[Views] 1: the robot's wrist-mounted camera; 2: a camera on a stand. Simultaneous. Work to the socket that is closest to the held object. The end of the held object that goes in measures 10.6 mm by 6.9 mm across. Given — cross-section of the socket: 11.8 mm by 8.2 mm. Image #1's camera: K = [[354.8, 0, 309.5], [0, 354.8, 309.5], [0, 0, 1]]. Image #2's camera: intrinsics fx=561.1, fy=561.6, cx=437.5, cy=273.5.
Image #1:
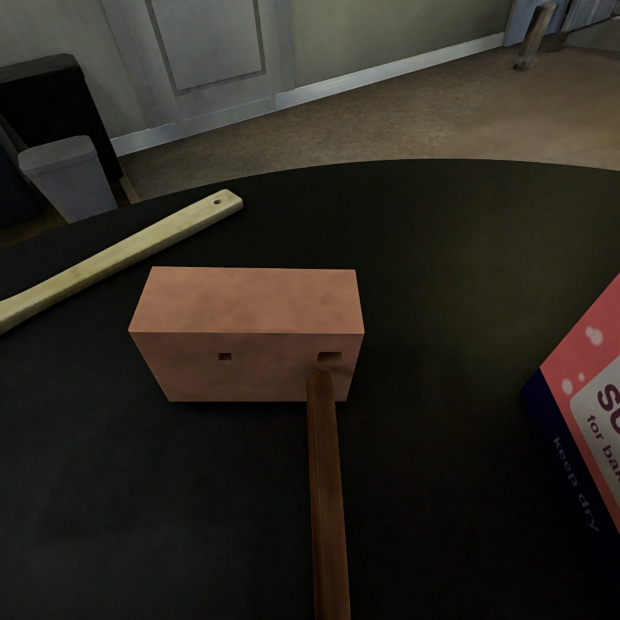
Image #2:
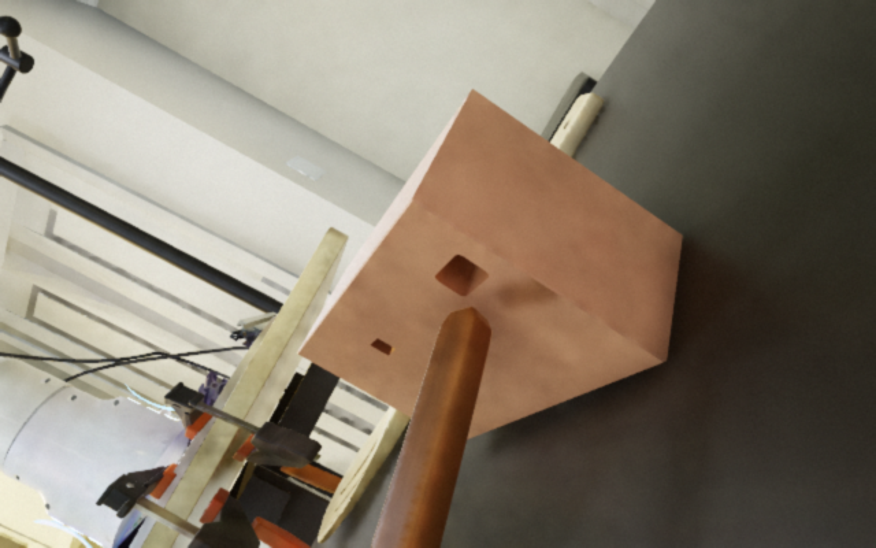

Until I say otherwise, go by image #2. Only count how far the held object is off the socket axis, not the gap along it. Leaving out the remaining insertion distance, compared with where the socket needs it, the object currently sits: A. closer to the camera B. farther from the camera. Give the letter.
B

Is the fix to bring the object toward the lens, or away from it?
Toward the lens, 6.6 mm.

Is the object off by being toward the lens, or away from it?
Away from the lens, 6.6 mm.

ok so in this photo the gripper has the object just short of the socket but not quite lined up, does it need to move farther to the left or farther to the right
farther to the left

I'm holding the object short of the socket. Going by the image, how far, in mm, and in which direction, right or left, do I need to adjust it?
4.7 mm, left

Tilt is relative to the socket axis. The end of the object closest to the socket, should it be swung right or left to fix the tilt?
It should be swung right.

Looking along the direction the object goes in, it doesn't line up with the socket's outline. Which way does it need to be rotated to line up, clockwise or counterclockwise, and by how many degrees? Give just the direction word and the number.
counterclockwise 22

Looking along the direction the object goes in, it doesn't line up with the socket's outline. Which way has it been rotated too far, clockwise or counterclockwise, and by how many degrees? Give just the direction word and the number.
clockwise 22

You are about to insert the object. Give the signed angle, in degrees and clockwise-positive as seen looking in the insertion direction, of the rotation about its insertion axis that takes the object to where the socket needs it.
-22°
